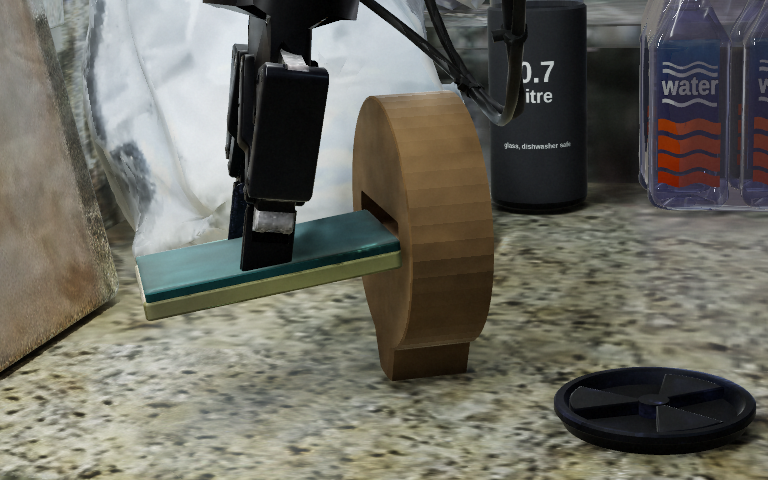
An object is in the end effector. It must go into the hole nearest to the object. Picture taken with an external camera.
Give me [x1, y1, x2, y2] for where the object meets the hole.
[90, 60, 510, 480]
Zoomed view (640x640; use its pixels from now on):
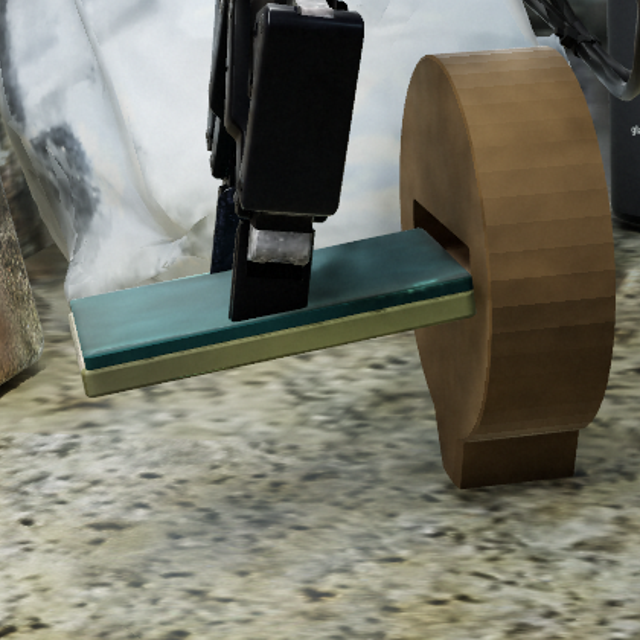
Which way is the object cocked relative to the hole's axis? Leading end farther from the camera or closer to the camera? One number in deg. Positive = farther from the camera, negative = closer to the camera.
-2
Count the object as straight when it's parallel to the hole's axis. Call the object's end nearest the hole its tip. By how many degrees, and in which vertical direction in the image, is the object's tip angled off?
7° up
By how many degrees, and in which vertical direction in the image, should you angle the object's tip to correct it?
7° down
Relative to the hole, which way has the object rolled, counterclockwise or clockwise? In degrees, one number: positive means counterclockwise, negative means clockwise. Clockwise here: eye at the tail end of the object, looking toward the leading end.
0
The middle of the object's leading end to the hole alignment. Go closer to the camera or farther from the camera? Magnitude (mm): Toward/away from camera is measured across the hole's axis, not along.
Hard to tell from this view: somewhere between 17.0 mm farther and 27.0 mm farther. A closer look or another angle would help.
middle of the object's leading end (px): (449, 268)
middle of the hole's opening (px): (440, 249)
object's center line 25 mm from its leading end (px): (372, 285)
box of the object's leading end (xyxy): [420, 225, 480, 316]
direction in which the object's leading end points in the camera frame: [0.96, -0.20, 0.18]
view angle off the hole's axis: 78 degrees
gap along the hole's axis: 3.0 mm
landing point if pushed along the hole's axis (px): (458, 268)
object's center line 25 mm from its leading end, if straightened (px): (371, 276)
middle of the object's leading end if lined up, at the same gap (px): (431, 250)
